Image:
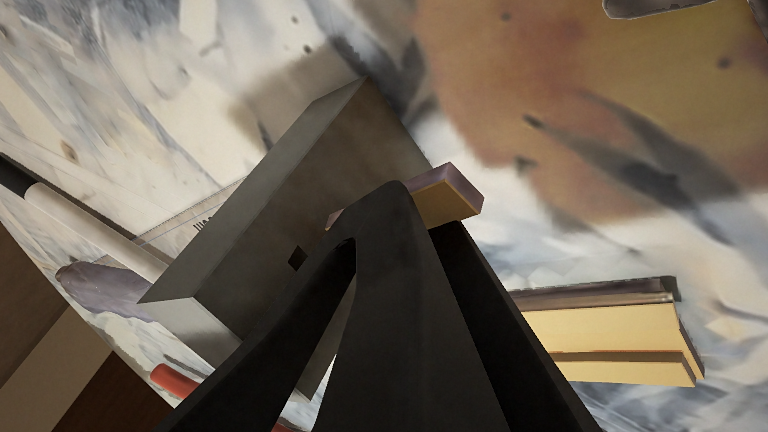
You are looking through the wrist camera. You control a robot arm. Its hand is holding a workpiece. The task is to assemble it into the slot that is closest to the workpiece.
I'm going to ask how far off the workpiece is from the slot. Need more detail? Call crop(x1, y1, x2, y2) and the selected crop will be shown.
crop(260, 130, 510, 380)
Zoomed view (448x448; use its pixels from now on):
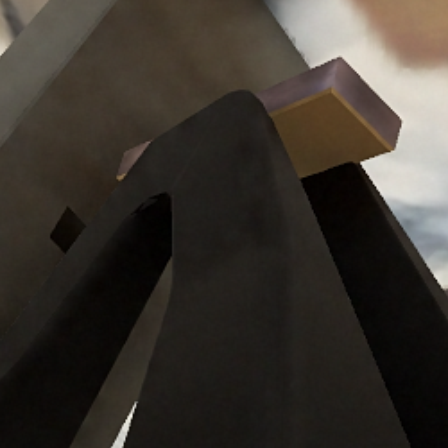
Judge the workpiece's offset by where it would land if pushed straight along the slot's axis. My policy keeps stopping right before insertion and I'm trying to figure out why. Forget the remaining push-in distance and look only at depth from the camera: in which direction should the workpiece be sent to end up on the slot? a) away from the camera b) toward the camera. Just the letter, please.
b
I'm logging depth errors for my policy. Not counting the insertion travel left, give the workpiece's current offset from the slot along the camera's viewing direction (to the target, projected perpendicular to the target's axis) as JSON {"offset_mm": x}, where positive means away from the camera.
{"offset_mm": 6.9}
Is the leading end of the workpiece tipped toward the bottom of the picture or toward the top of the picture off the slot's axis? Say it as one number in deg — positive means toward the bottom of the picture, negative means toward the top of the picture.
+6
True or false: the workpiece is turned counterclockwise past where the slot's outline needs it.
True
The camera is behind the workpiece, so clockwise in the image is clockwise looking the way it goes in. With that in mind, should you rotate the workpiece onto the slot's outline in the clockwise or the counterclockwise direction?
Rotate it in the clockwise direction.
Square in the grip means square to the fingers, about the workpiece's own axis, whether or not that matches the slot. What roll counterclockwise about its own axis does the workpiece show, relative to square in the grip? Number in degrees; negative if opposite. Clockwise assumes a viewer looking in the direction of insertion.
0
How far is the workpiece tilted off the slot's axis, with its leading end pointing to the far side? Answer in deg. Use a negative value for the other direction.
0
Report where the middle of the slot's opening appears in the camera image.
x=87, y=251
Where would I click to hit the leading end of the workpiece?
x=143, y=191
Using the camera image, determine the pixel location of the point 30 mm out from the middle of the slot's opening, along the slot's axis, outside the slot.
x=282, y=223
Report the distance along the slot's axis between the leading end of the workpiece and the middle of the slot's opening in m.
0.0039 m
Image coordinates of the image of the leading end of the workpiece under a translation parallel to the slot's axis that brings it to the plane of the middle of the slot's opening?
x=122, y=195
